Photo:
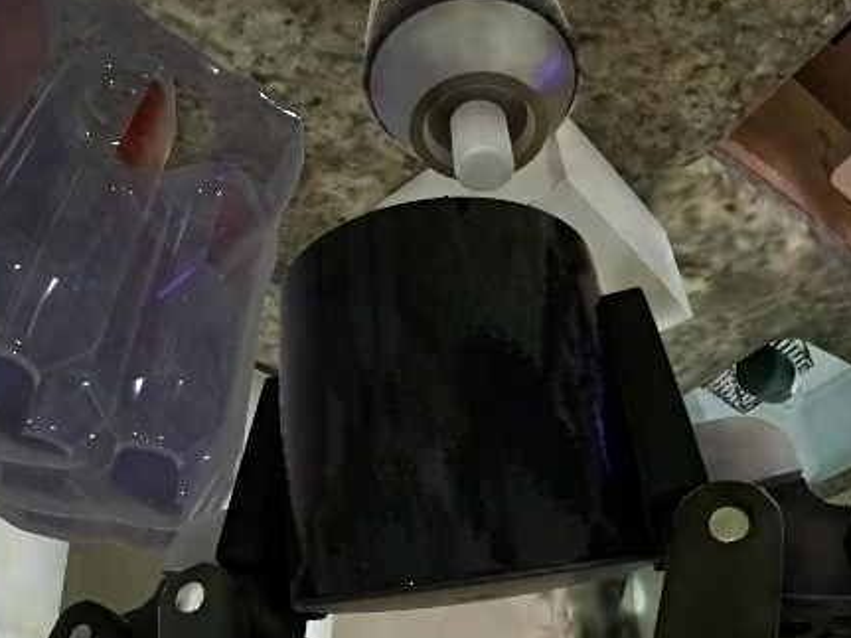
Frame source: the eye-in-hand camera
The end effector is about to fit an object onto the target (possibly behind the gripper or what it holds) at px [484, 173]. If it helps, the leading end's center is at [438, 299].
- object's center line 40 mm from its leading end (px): [471, 544]
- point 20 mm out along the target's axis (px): [493, 249]
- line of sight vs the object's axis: 59 deg
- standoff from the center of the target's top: 30.6 mm
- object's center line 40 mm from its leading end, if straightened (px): [446, 540]
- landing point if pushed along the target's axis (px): [434, 175]
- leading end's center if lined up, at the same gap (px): [498, 297]

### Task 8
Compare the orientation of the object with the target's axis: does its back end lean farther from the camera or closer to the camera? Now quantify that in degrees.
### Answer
farther, 6 deg

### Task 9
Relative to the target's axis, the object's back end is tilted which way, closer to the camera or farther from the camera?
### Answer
farther

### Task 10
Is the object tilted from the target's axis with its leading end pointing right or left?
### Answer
left

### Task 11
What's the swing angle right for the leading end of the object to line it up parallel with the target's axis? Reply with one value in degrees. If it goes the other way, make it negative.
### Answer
5
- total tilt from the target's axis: 8 deg
